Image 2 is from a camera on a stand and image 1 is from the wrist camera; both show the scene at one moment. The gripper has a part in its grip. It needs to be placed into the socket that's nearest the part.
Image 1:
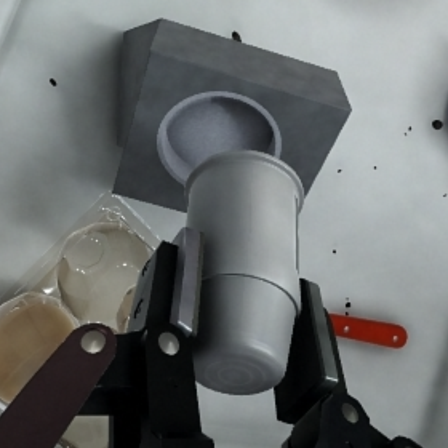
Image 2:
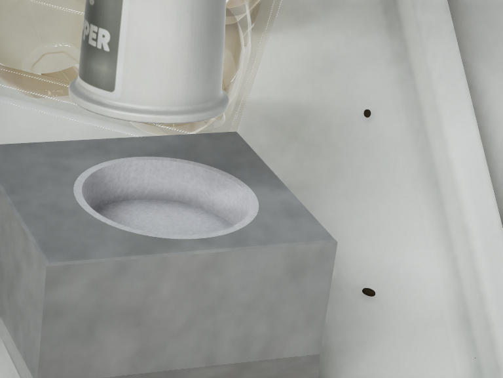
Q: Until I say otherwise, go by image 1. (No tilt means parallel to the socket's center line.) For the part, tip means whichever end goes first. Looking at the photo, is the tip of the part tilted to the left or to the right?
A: To the right.
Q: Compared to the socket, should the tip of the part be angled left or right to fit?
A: Left.
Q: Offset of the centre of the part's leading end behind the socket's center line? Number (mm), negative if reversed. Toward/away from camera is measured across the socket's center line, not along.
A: 0
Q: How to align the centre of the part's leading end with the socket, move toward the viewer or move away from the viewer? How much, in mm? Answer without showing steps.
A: 0 mm
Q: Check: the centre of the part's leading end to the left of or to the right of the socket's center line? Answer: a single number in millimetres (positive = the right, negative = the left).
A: 11
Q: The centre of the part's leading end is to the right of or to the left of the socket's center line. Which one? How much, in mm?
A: right, 11 mm
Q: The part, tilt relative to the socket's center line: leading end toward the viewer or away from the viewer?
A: toward
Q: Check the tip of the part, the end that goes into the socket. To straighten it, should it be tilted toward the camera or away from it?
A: Away from it
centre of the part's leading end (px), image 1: (243, 193)
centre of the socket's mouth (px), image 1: (218, 146)
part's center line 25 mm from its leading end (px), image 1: (240, 244)
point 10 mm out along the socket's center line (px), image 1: (217, 159)
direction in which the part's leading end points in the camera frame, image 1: [0.11, -0.59, 0.80]
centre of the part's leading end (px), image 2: (148, 101)
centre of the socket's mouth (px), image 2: (166, 195)
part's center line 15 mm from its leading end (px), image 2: (152, 50)
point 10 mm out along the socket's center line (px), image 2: (169, 165)
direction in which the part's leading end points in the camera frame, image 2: [-0.09, 0.94, 0.33]
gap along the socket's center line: 33 mm
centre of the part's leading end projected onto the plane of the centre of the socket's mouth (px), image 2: (138, 203)
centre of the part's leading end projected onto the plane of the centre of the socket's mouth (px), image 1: (242, 146)
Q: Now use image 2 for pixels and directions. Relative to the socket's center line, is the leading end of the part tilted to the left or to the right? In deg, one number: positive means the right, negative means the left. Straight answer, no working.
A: 1
